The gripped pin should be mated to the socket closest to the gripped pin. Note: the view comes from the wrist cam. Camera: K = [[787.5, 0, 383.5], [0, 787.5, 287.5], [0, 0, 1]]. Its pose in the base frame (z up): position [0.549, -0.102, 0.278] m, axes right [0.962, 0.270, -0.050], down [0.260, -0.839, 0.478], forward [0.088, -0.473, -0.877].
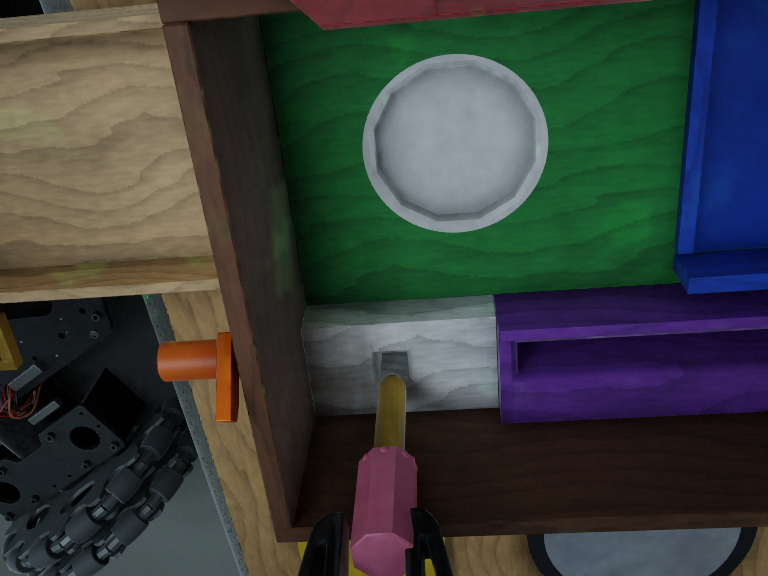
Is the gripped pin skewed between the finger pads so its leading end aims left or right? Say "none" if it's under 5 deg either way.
none

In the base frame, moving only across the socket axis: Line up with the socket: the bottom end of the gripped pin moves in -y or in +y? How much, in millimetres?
+y, 2.2 mm

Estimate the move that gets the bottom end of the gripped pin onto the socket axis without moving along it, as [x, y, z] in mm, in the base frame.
[-0.6, 2.2, 0.0]

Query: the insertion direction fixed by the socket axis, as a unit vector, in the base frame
[0.00, 0.00, -1.00]

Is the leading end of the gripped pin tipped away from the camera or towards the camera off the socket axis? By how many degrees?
towards, 1 deg

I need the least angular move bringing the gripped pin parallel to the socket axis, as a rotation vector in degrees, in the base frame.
[0, -1, 0]

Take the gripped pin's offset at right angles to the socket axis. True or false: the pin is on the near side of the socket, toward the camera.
False

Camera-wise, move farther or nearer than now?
Nearer

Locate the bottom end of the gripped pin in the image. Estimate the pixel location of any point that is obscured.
(392, 379)

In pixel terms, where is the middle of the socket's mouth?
(393, 367)

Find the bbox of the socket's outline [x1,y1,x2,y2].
[373, 351, 412, 383]

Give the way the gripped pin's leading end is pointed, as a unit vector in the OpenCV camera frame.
[0.04, -0.49, 0.87]

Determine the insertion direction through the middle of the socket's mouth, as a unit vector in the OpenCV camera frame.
[0.05, -0.48, 0.88]

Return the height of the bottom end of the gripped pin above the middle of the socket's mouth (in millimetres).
1.5 mm

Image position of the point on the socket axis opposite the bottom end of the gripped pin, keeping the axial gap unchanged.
(392, 371)

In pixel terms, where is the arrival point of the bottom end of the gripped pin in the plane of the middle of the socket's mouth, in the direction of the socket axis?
(393, 376)

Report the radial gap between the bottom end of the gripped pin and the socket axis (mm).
2.3 mm
